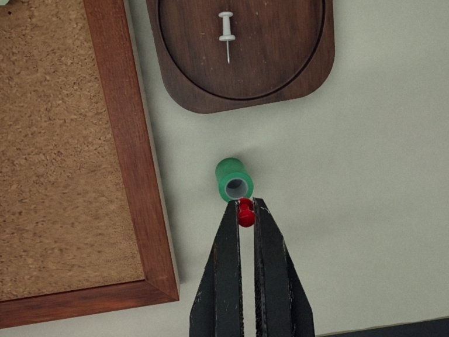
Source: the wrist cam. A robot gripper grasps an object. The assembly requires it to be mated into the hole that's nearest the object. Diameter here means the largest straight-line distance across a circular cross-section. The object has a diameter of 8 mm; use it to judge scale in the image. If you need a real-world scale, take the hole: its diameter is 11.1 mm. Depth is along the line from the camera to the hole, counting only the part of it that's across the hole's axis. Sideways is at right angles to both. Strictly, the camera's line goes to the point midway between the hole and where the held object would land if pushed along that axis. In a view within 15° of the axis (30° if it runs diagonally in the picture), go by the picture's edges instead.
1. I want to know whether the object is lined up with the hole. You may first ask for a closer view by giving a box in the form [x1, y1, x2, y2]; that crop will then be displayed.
[170, 130, 270, 230]
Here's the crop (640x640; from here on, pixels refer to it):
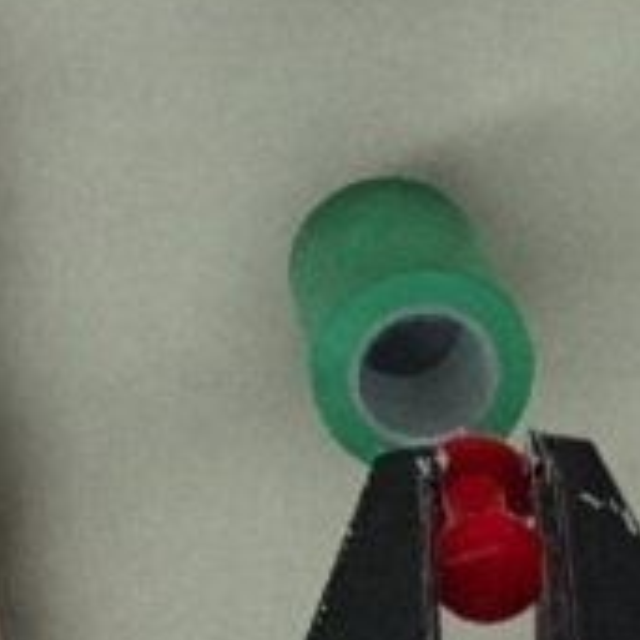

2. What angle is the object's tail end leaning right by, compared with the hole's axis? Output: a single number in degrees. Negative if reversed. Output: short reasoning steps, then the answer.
Leading end at (458, 425)
20 mm back along its center line: (484, 547)
If it were straight, that would be at (508, 554)
The difference has a component of 20.7 px left
At about 16.94 px/mm, that's 20.7 / 16.94 = 1.2 mm
Its tail end leans asin(1.2 / 20) = 3° that way, so its leading end points right
=> -3

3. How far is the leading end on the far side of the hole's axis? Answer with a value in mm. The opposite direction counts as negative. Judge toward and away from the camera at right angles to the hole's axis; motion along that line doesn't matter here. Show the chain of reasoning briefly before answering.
Leading end at (458, 425), hole at (424, 376)
Gap along the axis ≈ 29.2 mm
Pushed straight in, it lands at (404, 288)
Its miss has a component of 88.8 px toward the camera
Scale that way ≈ 11.35 px/mm
Offset = 88.8 / 11.35 = 7.8 mm
=> -7.8

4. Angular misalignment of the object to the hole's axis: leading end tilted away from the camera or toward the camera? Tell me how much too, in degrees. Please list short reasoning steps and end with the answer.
Leading end at (458, 425)
20 mm back along its center line: (484, 547)
If it were straight, that would be at (508, 554)
The difference has a component of 14.4 px toward the camera
At about 15.21 px/mm, that's 14.4 / 15.21 = 0.9 mm
Its tail end leans asin(0.9 / 20) = 3° that way, so its leading end points away from the camera
=> Away, 3 deg

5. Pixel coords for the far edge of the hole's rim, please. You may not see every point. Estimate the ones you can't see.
(446, 433)

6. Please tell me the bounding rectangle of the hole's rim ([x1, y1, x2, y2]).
[358, 313, 490, 437]

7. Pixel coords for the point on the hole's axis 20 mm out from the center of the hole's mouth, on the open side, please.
(460, 473)

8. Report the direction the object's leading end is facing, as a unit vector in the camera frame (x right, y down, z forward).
[-0.03, -0.28, 0.96]

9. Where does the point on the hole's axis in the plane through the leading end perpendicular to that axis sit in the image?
(480, 527)

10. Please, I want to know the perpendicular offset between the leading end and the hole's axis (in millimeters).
7.9 mm
